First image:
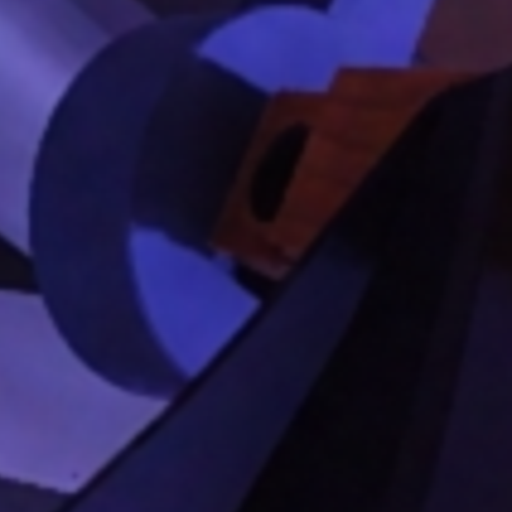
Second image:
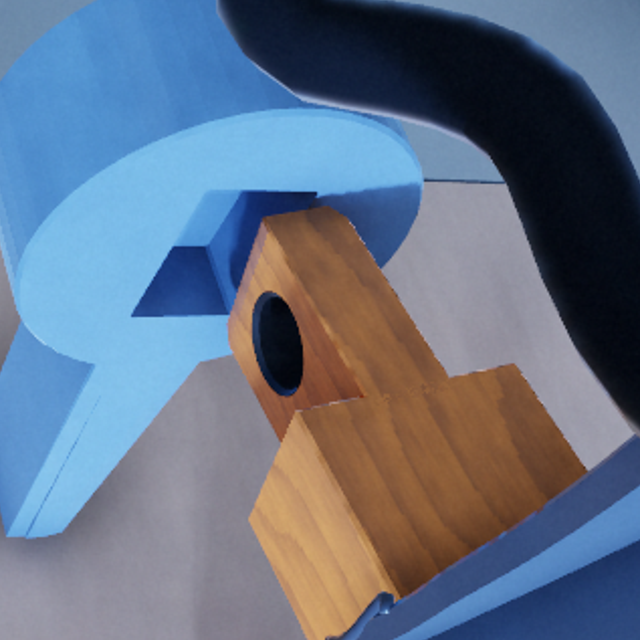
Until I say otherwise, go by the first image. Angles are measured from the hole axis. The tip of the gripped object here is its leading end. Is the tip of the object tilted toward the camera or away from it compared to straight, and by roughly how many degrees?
Away from the camera, 7°

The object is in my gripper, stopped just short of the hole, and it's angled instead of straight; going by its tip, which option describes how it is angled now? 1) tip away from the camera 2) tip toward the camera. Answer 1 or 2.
1

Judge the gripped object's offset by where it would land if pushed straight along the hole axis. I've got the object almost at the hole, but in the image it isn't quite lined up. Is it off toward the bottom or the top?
top

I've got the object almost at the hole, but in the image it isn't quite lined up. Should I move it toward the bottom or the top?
bottom

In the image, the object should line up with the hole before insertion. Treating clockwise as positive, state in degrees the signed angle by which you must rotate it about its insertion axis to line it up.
+9°

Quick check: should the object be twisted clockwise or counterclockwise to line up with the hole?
clockwise

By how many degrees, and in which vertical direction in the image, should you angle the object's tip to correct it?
4° down

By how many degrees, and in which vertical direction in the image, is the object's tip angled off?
4° up

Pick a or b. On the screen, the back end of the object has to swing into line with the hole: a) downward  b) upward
b

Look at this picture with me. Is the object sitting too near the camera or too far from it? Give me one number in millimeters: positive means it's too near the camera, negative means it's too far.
+5.9 mm
